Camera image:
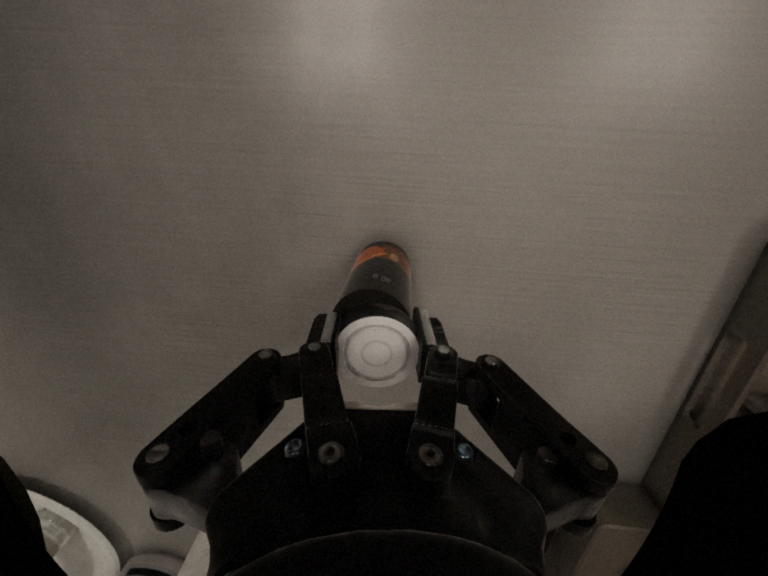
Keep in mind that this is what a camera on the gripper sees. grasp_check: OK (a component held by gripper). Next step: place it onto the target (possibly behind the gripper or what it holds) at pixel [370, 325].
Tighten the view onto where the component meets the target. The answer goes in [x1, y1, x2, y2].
[270, 230, 450, 410]
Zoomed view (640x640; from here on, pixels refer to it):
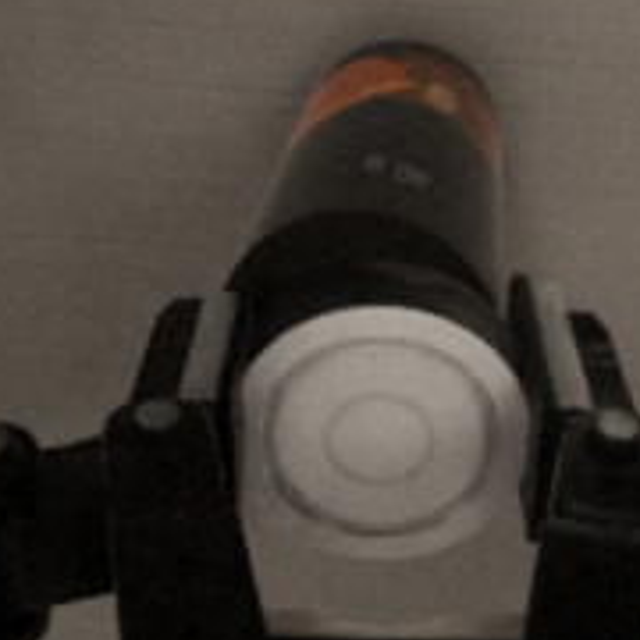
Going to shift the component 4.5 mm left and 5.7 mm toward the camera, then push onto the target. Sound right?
No. Swing the component's tail end 5° left, pivoting on its leading end. Then make that move, and guide it straight on.
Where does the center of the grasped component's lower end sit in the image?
[381, 387]
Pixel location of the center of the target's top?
[357, 340]
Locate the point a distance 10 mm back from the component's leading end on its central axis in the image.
[380, 428]
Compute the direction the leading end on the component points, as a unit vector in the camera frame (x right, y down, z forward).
[0.00, -0.43, 0.90]
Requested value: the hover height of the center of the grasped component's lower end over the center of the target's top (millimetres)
1.9 mm
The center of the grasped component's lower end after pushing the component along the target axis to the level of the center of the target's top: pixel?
[382, 380]
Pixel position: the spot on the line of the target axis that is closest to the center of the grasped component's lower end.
[356, 347]
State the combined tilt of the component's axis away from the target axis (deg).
5°
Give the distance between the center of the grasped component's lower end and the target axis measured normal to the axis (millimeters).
7.3 mm
